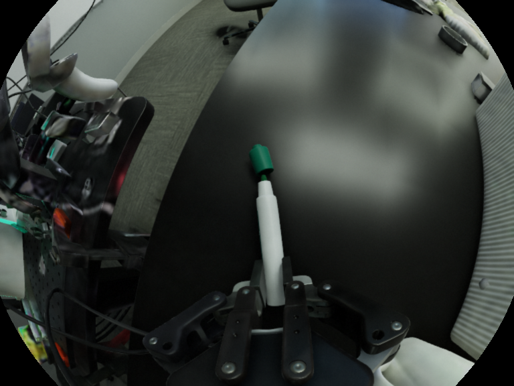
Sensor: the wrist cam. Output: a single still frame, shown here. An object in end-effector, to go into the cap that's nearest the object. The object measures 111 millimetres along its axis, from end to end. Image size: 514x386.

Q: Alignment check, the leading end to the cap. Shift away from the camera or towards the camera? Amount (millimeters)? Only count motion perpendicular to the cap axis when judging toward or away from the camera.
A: Unclear from this view: probably between 1.0 mm towards and 11.0 mm away. I'd look again from closer, or from another side.
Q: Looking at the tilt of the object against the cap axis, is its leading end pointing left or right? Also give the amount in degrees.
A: right, 9°
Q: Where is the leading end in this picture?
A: (263, 175)
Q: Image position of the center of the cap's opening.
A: (265, 172)
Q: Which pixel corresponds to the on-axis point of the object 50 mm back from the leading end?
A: (269, 231)
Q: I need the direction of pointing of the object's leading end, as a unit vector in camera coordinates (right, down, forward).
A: [-0.10, -0.95, 0.28]
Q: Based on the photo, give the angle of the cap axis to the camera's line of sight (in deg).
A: 69°
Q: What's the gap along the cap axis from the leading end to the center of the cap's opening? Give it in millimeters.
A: 2.6 mm
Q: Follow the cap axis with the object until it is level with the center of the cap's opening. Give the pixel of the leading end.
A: (262, 172)
